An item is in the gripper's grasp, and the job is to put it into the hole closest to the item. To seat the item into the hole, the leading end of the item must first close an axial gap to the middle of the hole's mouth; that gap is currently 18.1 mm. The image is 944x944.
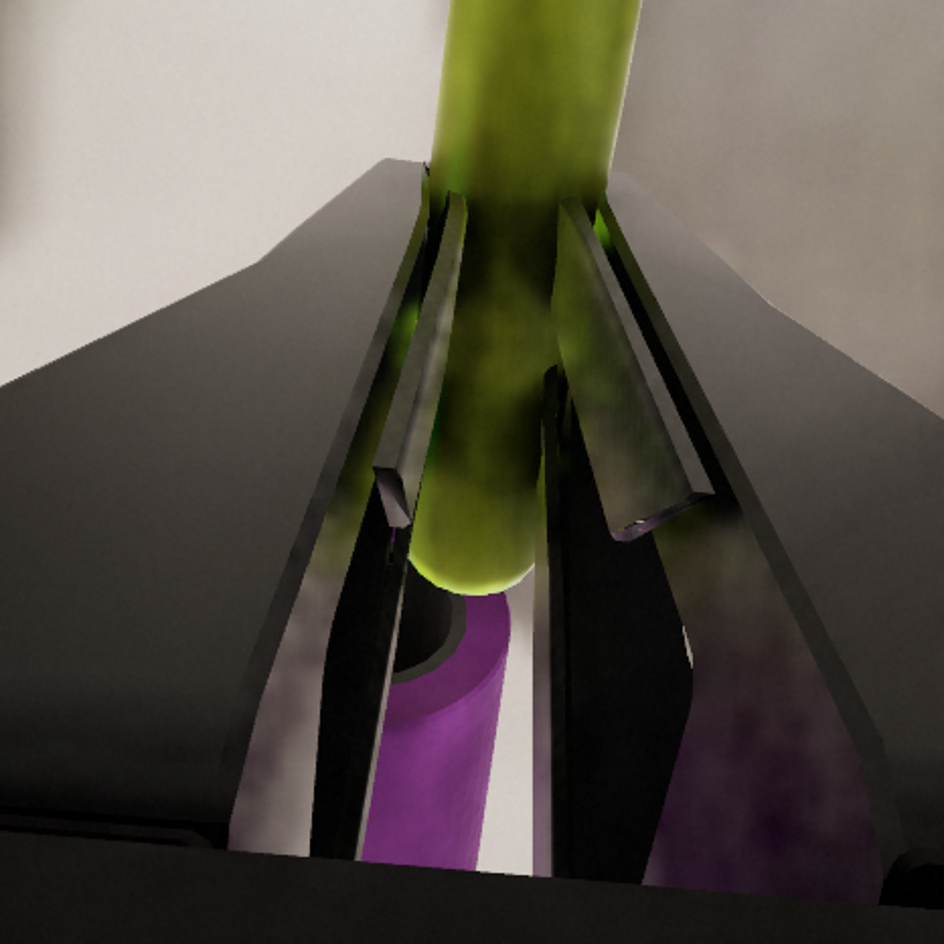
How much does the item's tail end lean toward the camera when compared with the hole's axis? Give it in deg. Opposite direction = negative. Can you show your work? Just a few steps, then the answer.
If it were straight, the item would be seen about 47° from end-on
It's seen about 46° from end-on
Its tail end leans 47 - 46 = 1° toward the camera, so its leading end points away from the camera
So: +1
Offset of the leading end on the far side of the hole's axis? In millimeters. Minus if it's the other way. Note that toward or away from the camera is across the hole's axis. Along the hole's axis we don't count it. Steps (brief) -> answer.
Leading end at (470, 564), hole at (365, 609)
Gap along the axis ≈ 18.1 mm
Pushed straight in, it lands at (451, 718)
Its miss has a component of 101.0 px toward the camera
Scale that way ≈ 8.42 px/mm
Offset = 101.0 / 8.42 = 12.0 mm
So: -12.0
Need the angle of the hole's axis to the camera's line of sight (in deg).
45
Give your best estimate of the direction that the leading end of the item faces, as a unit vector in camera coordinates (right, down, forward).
[-0.12, 0.87, 0.48]
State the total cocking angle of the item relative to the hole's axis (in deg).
0
